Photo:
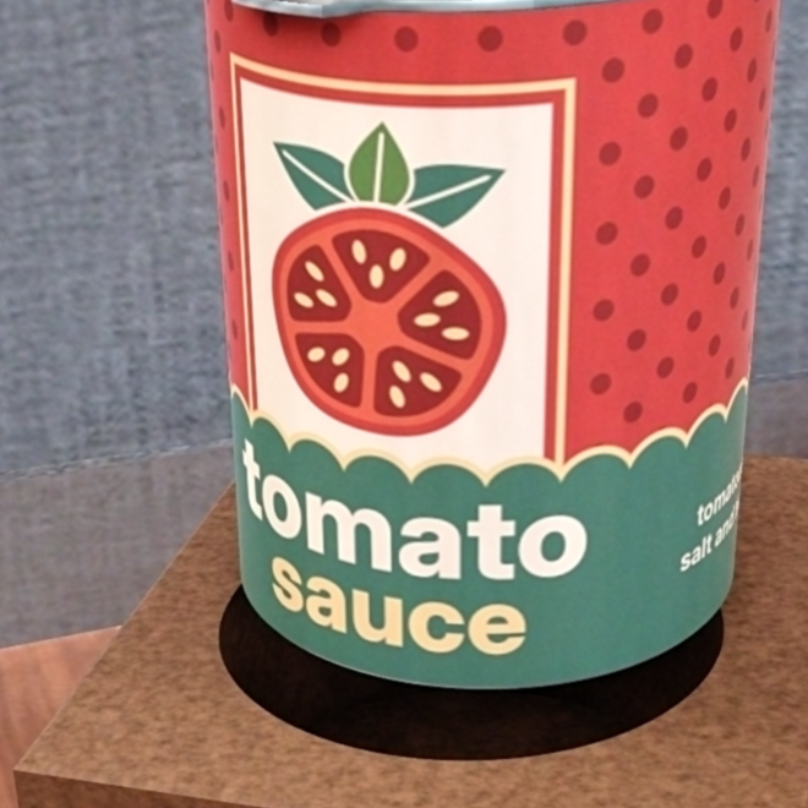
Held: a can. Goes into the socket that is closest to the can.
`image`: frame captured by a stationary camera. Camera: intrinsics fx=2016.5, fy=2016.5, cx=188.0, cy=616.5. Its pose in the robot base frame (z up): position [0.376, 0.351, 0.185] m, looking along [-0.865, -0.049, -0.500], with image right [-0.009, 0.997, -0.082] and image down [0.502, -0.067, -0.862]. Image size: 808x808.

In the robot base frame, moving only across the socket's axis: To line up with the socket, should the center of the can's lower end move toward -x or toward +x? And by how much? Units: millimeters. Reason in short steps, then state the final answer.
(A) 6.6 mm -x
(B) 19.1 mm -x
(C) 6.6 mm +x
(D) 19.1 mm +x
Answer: Move to the right ≈ -2.2 mm, along [0.11, 0.99, 0.00]
Move away from the viewer ≈ -6.9 mm, along [-0.99, 0.11, 0.00]
x: -2.2 × 0.11 + -6.9 × -0.99 = 6.6 mm
Answer: C

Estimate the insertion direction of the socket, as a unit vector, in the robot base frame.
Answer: [0.00, 0.00, -1.00]

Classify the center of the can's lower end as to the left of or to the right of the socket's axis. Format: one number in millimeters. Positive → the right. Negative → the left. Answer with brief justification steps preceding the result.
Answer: Lower end at (481, 562), socket at (465, 618)
Gap along the axis ≈ 4.6 mm
Pushed straight in, it lands at (482, 592)
Its miss has a component of 16.7 px to the right
Scale that way ≈ 7.62 px/mm
Offset = 16.7 / 7.62 = 2.2 mm
Answer: 2.2

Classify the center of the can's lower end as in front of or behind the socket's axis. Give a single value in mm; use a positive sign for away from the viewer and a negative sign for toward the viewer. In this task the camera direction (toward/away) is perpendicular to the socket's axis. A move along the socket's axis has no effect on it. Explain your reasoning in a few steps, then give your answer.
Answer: Lower end at (481, 562), socket at (465, 618)
Gap along the axis ≈ 4.6 mm
Pushed straight in, it lands at (482, 592)
Its miss has a component of 26.0 px away from the viewer
Scale that way ≈ 3.79 px/mm
Offset = 26.0 / 3.79 = 6.9 mm
Answer: 6.9

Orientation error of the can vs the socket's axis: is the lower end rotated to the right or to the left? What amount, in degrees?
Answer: left, 1 deg

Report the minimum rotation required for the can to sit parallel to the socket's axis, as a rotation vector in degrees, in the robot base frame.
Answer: [1, 0, 0]

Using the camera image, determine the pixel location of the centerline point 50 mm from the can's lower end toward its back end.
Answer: (484, 198)

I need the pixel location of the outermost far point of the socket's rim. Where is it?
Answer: (465, 504)

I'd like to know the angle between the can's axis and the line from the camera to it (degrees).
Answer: 61 deg

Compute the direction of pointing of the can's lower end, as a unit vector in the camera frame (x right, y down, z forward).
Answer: [0.07, 0.86, 0.50]

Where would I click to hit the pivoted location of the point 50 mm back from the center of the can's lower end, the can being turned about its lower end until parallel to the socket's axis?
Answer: (478, 198)
